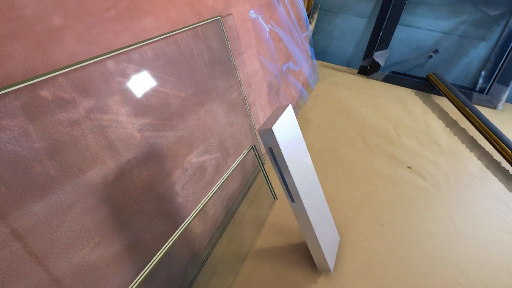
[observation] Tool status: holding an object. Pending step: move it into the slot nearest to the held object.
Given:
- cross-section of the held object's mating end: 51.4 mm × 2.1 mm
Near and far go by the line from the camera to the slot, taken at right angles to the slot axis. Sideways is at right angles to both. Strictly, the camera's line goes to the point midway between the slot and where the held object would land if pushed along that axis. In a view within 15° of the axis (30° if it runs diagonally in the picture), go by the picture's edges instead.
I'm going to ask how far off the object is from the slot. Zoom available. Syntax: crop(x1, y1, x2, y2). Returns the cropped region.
crop(120, 38, 370, 288)
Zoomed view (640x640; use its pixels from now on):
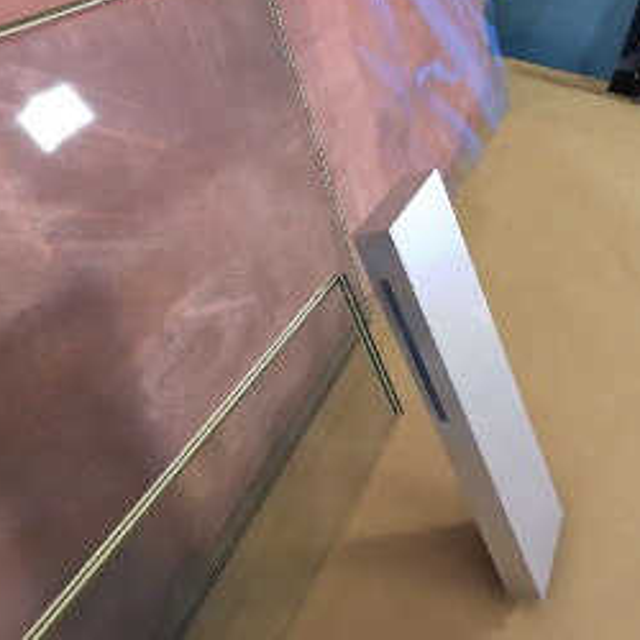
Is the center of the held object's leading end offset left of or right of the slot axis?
left
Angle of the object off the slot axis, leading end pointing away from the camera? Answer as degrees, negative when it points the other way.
+1
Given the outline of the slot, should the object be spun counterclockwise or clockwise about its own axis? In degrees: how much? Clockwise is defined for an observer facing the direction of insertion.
0 degrees
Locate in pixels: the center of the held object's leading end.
(373, 343)
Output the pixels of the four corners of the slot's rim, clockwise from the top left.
(378, 280), (387, 279), (448, 421), (440, 421)
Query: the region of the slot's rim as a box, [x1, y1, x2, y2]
[378, 279, 448, 421]
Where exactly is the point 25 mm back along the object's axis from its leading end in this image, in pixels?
(337, 400)
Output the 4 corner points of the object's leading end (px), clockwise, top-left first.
(337, 271), (344, 270), (405, 409), (399, 409)
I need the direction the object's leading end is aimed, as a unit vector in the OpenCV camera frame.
[0.41, -0.51, 0.75]
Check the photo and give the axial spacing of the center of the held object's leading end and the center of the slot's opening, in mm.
3.6
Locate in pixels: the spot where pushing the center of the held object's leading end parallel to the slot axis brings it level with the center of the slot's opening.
(377, 336)
